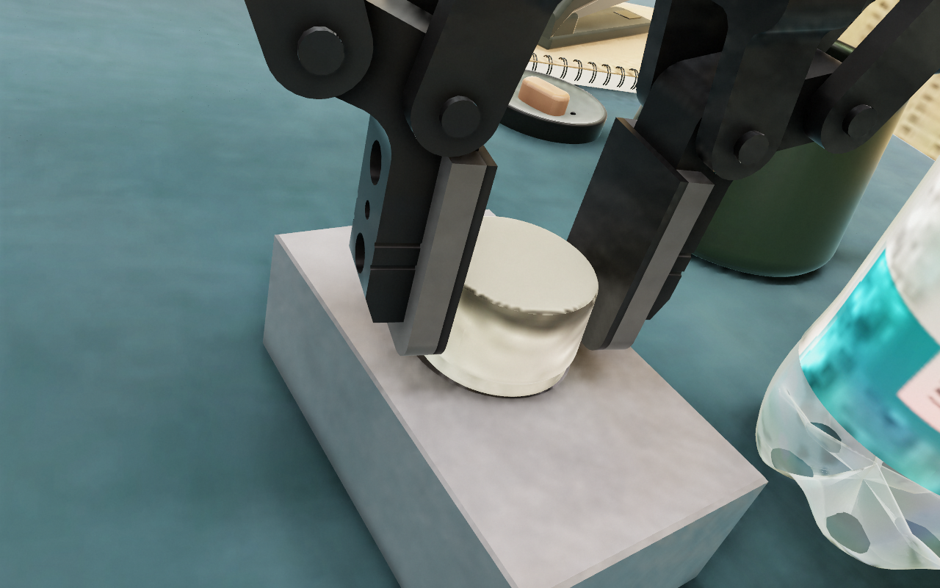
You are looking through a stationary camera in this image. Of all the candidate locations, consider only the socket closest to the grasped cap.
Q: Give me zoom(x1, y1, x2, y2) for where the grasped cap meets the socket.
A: zoom(290, 220, 610, 540)
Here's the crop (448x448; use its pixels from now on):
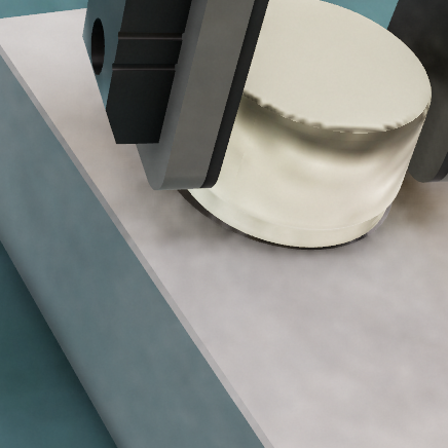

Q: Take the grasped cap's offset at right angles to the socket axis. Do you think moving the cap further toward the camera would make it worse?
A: Yes

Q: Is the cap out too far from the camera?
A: No
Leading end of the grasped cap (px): (281, 168)
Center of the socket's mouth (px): (277, 161)
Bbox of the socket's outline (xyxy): [158, 87, 393, 249]
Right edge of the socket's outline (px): (392, 201)
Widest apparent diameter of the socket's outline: 243 px
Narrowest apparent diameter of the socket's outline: 148 px
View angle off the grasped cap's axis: 52 degrees
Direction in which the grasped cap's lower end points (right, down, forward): [-0.24, 0.78, 0.57]

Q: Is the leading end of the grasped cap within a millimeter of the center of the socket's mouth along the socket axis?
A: Yes
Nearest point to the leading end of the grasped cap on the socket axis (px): (278, 158)
